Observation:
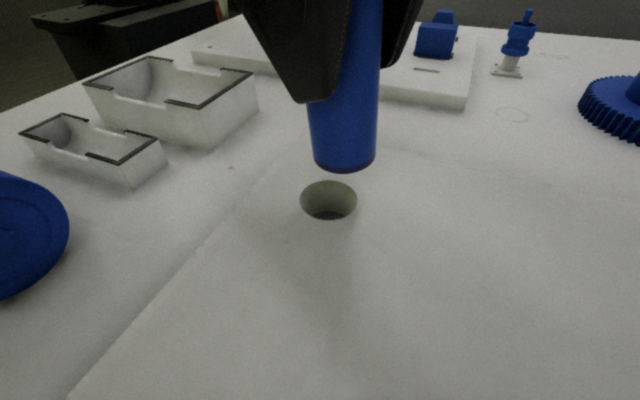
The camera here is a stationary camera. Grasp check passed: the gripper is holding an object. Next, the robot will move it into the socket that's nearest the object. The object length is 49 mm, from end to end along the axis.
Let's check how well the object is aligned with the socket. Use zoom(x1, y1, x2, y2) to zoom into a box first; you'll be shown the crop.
zoom(230, 0, 490, 260)
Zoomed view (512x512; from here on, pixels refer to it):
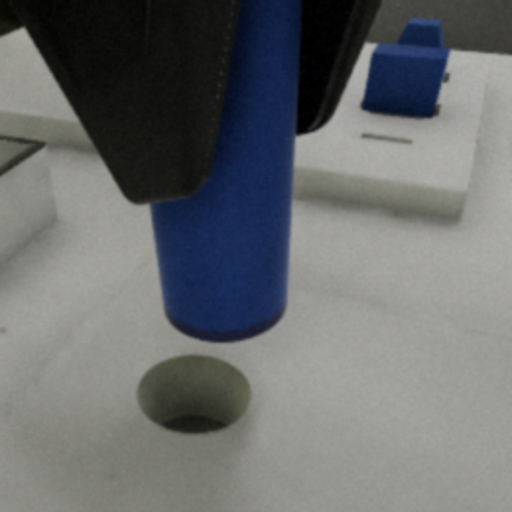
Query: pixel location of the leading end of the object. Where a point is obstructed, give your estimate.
[225, 304]
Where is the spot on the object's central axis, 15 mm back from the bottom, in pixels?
[220, 199]
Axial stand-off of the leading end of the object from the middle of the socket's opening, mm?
15 mm
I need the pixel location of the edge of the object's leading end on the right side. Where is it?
[287, 302]
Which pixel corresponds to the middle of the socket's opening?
[194, 391]
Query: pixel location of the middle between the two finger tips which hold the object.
[236, 161]
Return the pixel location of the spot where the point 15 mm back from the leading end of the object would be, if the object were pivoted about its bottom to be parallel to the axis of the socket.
[230, 195]
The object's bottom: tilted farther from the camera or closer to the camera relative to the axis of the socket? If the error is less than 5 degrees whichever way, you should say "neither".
neither
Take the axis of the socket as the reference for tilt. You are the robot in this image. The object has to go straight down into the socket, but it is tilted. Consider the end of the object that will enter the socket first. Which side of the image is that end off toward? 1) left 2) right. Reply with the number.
2
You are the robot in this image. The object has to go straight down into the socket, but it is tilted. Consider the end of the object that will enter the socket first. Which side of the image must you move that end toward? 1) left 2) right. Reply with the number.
1
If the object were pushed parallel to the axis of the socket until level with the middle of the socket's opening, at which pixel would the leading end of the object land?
[221, 389]
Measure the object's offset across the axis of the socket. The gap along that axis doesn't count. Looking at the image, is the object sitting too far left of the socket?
No
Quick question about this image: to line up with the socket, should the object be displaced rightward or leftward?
It should be displaced leftward.
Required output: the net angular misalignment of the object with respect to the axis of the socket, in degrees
5.3
